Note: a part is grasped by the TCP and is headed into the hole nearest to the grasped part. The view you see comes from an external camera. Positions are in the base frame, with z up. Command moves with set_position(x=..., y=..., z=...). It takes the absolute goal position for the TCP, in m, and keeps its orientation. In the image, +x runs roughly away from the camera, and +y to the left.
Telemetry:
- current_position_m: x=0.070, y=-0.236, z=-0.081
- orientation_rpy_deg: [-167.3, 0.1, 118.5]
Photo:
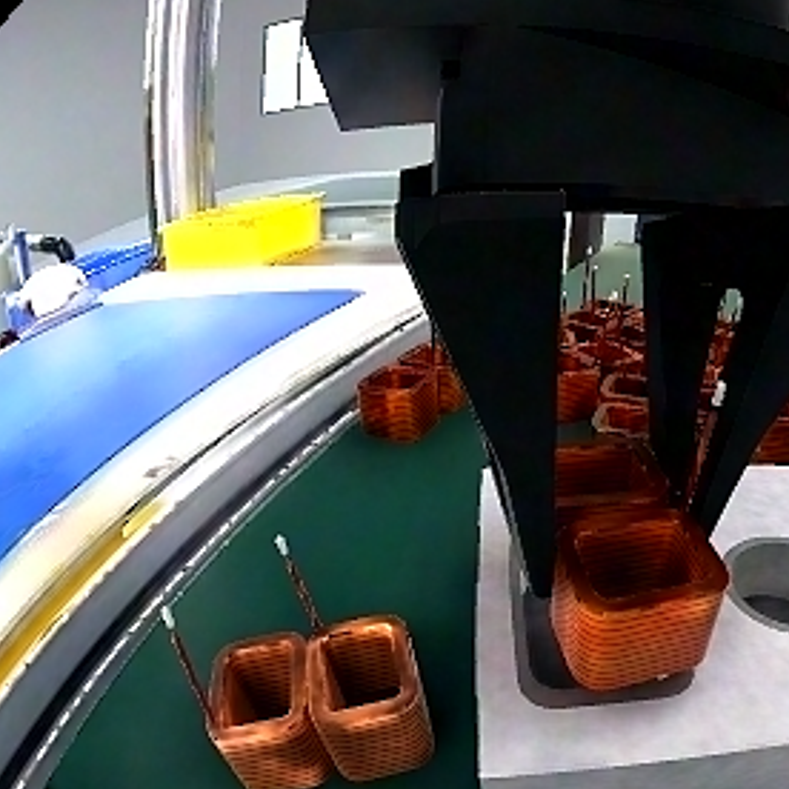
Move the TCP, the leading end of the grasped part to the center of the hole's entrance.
set_position(x=0.072, y=-0.232, z=-0.085)
